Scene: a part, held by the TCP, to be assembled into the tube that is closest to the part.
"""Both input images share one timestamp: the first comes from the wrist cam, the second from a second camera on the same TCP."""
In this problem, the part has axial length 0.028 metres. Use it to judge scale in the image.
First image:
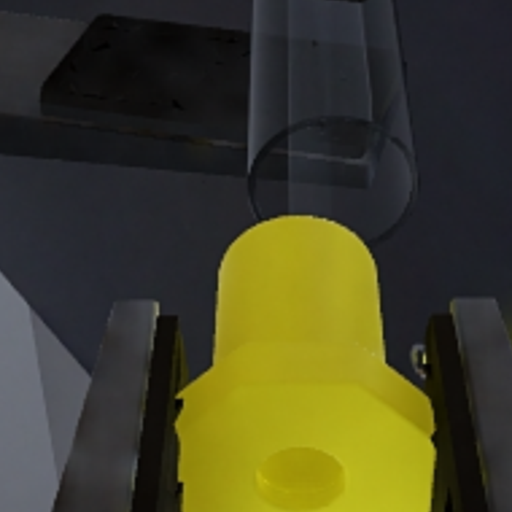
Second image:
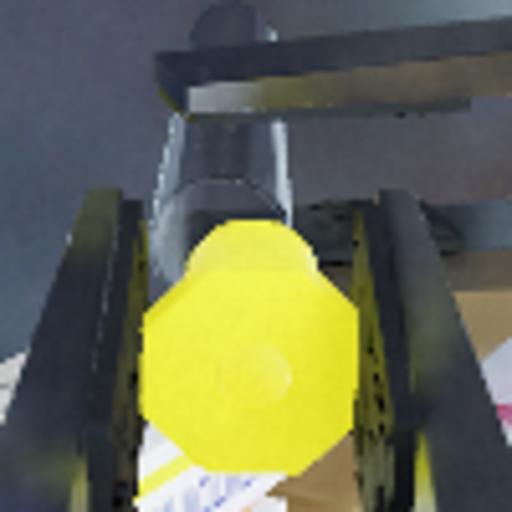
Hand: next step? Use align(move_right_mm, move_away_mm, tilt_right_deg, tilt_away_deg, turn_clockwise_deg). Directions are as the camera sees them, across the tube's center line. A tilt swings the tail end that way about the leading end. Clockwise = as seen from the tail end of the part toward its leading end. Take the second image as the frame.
align(-4.1, 0.2, 0, -1, 0)
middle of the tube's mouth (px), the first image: [333, 190]
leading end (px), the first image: [297, 277]
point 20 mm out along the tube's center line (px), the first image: [339, 309]
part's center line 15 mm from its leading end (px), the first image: [299, 376]
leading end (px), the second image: [252, 281]
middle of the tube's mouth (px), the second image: [220, 243]
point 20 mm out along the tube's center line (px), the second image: [217, 296]
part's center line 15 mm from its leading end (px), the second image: [253, 328]
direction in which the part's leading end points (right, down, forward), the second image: [0.06, -0.20, 0.98]
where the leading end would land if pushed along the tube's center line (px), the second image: [252, 243]
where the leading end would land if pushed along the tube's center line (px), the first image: [295, 191]
